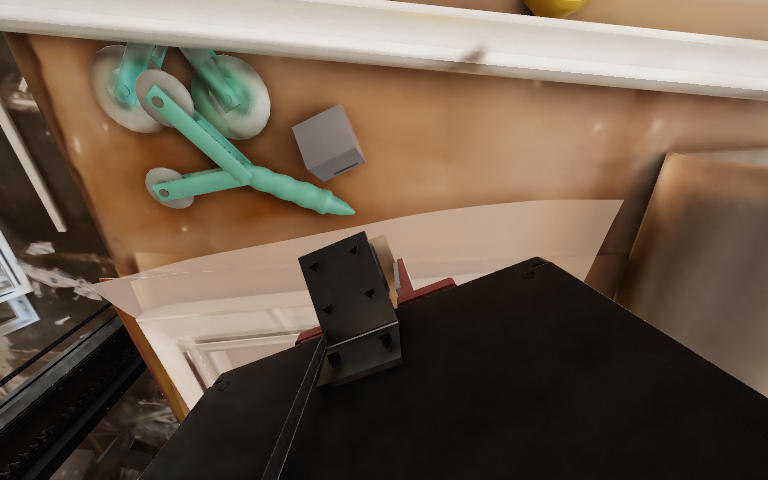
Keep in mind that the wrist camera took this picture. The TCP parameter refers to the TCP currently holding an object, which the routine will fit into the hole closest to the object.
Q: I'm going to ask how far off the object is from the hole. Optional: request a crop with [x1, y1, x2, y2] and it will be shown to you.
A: [260, 130, 490, 360]
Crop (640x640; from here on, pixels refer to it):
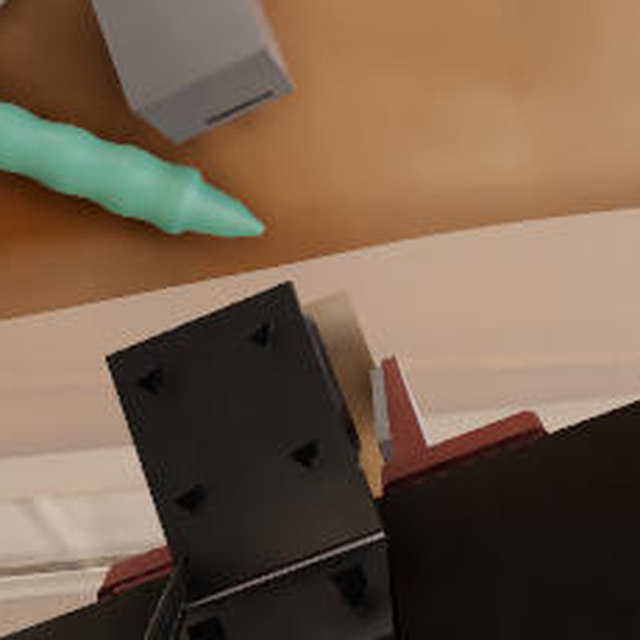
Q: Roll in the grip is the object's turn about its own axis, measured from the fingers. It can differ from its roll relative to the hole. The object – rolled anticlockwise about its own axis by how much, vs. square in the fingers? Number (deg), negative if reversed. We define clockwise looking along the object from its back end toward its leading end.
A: -5
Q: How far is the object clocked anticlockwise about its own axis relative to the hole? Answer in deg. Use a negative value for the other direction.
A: -7
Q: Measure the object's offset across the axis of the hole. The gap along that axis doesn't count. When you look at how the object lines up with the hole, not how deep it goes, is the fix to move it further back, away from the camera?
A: No
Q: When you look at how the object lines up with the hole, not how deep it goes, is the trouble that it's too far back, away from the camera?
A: Yes
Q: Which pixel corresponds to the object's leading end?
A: (313, 301)
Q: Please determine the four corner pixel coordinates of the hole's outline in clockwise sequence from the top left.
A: (202, 121), (270, 90), (273, 94), (206, 125)
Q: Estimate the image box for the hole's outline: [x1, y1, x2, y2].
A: [202, 90, 273, 125]
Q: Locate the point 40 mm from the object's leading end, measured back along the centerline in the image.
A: (368, 446)
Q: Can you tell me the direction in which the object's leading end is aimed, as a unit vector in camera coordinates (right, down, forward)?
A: [-0.36, -0.92, 0.14]
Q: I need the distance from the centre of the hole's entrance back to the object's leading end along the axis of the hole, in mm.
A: 55.8 mm
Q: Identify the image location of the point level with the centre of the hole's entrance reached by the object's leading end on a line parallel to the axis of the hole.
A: (241, 112)
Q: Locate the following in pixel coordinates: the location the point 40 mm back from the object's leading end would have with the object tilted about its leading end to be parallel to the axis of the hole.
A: (368, 446)
